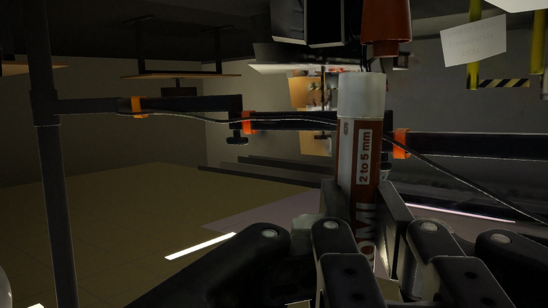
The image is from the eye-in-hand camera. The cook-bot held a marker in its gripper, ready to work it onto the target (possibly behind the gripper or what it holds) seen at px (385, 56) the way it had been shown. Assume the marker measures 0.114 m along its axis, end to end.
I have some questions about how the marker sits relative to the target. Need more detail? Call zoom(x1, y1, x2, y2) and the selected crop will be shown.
zoom(290, 20, 430, 160)
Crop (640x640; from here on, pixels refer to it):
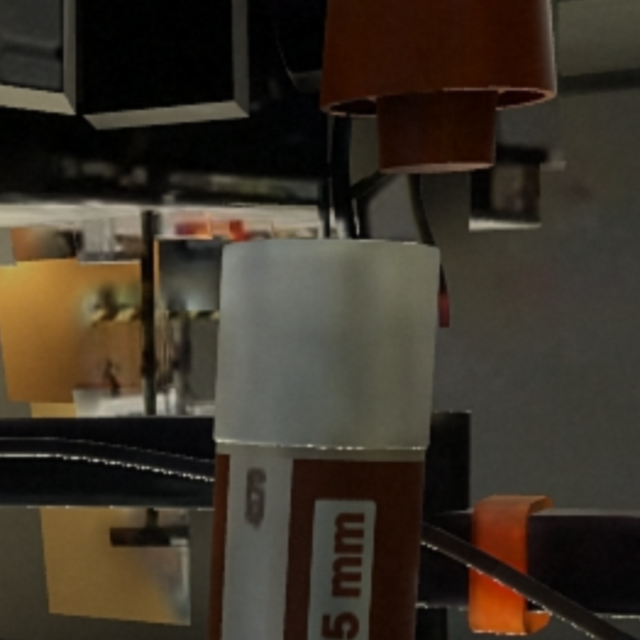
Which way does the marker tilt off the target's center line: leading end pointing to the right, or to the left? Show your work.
Leading end at (330, 246)
20 mm back along its center line: (317, 486)
If it were straight, that would be at (331, 485)
The difference has a component of 13.8 px to the left
At about 12.03 px/mm, that's 13.8 / 12.03 = 1.1 mm
Its tail end leans asin(1.1 / 20) = 3° that way, so its leading end points to the right
Answer: right
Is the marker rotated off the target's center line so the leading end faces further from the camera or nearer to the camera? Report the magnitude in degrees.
2° further
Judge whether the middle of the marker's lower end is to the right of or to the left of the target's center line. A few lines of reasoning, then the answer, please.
Leading end at (330, 246), target at (436, 168)
Gap along the axis ≈ 5.9 mm
Pushed straight on, it lands at (330, 174)
Its miss has a component of 105.9 px to the left
Scale that way ≈ 12.48 px/mm
Offset = 105.9 / 12.48 = 8.5 mm
Answer: left
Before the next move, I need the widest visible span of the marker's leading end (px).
218
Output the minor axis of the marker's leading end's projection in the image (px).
16
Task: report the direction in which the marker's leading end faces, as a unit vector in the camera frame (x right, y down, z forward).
[0.03, -0.99, -0.12]
